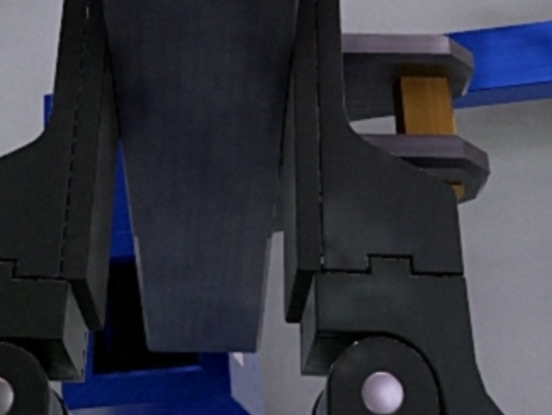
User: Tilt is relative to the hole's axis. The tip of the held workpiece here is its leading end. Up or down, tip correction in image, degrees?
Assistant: Up 10°

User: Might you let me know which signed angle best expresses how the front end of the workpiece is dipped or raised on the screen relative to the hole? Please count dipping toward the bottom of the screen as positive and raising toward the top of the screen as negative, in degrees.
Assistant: +10°

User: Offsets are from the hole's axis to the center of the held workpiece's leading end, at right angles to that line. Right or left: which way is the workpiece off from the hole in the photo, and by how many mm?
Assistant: Right, 13.5 mm

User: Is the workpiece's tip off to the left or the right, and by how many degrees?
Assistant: The left, 8°

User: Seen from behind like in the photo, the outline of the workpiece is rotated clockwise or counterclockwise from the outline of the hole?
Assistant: clockwise

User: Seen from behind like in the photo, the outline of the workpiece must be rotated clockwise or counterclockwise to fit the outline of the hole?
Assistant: counterclockwise

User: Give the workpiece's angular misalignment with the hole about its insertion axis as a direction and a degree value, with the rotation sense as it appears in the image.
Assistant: clockwise 4 deg
